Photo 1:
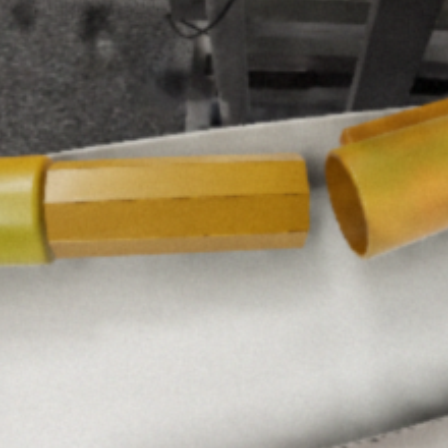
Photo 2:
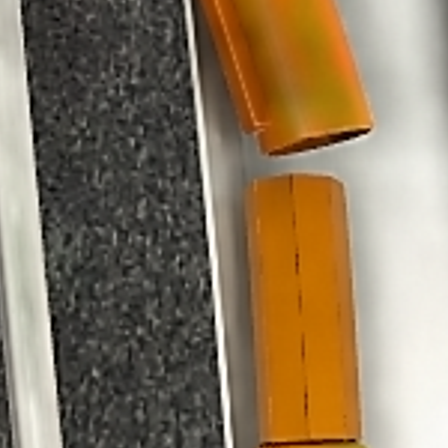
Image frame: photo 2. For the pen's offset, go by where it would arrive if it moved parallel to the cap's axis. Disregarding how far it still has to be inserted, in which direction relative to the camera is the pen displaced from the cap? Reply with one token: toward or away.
away
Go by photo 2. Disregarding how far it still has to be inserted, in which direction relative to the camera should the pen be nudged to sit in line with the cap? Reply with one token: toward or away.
toward
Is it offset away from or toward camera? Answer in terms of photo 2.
Away
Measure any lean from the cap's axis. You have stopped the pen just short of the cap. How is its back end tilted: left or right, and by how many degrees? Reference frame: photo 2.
Left, 10°
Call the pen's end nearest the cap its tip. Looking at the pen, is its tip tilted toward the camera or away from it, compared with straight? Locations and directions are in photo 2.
away
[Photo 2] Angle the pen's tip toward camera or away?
toward
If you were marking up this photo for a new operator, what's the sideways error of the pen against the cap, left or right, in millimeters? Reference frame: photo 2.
Left, 5 mm
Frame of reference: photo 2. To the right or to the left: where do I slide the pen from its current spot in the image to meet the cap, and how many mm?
To the right, 5 mm
